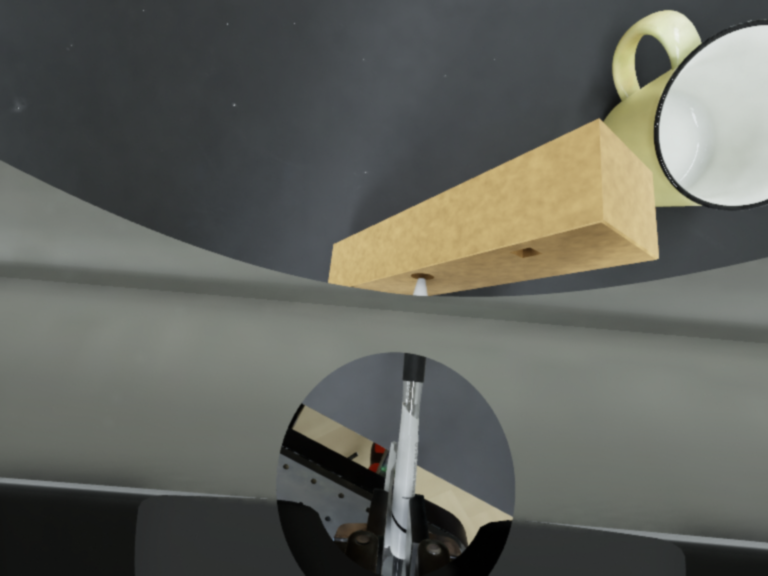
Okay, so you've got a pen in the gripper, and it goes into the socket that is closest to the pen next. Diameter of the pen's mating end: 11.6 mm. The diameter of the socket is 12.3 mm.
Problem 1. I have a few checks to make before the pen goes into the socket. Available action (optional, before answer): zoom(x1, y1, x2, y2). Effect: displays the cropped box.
zoom(380, 240, 480, 340)
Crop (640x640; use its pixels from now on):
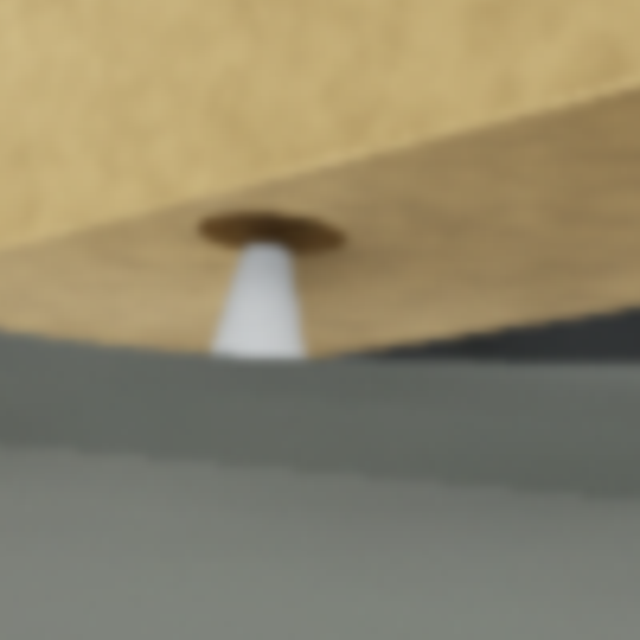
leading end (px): x=266, y=248
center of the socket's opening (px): x=271, y=234
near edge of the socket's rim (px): x=272, y=213
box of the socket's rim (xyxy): [196, 212, 346, 254]
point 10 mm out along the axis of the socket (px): x=261, y=353
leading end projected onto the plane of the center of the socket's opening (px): x=267, y=244
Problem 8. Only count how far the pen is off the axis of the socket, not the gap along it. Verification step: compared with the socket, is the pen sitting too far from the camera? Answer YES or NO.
YES
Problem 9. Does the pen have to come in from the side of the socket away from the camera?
Yes
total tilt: 1°
